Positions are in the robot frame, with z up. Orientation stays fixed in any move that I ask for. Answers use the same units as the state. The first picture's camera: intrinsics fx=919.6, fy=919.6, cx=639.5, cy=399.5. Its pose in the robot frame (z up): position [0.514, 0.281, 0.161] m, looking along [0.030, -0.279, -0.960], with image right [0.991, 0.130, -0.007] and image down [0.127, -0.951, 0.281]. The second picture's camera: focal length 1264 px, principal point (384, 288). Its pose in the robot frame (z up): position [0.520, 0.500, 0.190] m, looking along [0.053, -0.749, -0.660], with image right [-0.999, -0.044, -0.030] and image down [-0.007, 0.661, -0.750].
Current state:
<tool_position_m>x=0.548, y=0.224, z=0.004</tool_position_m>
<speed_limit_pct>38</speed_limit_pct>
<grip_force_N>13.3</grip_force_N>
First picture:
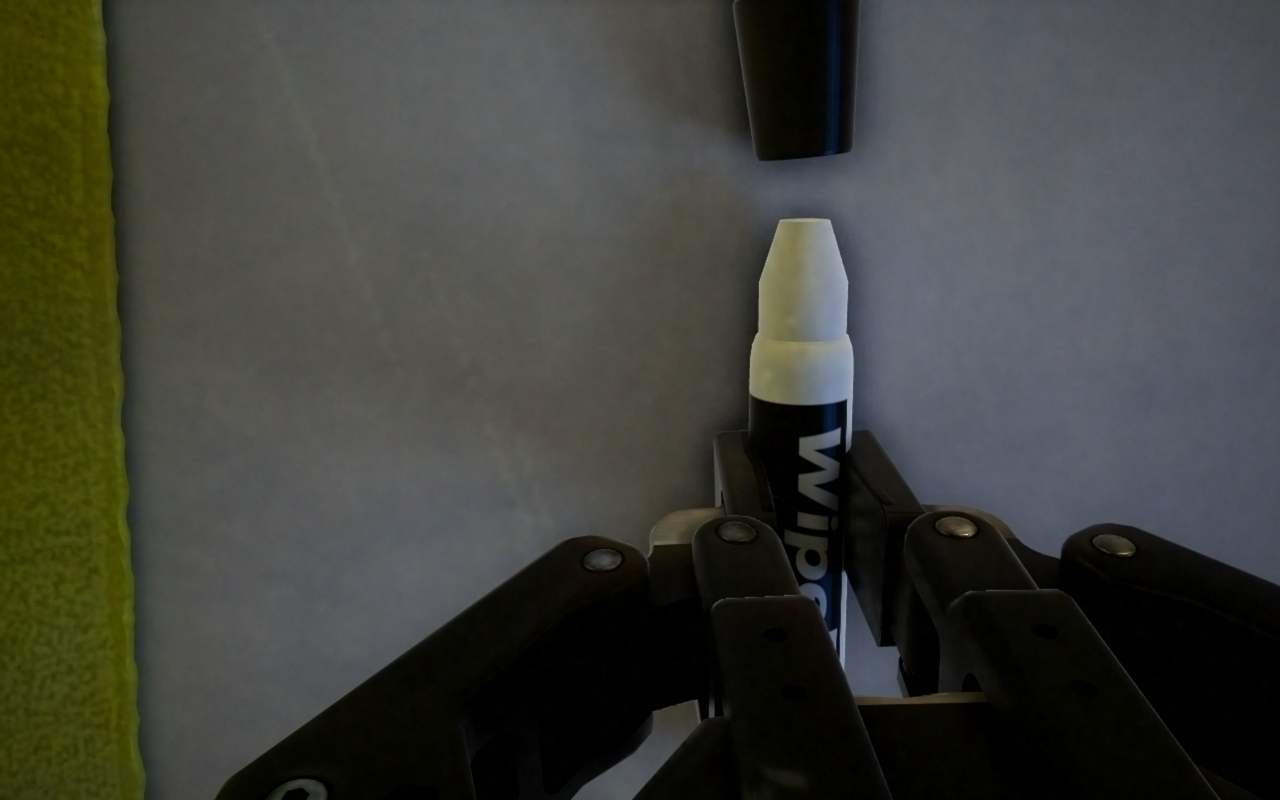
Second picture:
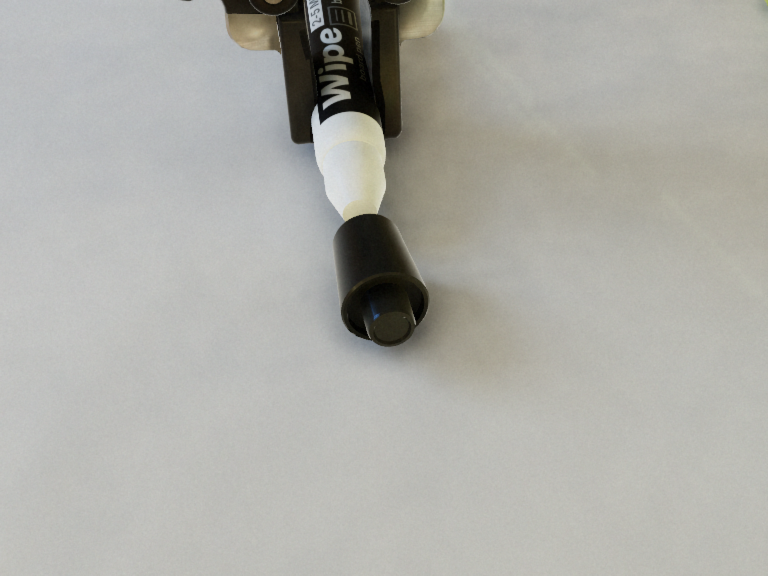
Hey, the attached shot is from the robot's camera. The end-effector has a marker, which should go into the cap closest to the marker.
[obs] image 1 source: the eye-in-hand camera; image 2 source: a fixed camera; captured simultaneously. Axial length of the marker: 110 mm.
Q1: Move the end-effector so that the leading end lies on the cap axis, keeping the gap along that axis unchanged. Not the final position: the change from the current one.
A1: x=0.000, y=0.000, z=0.000
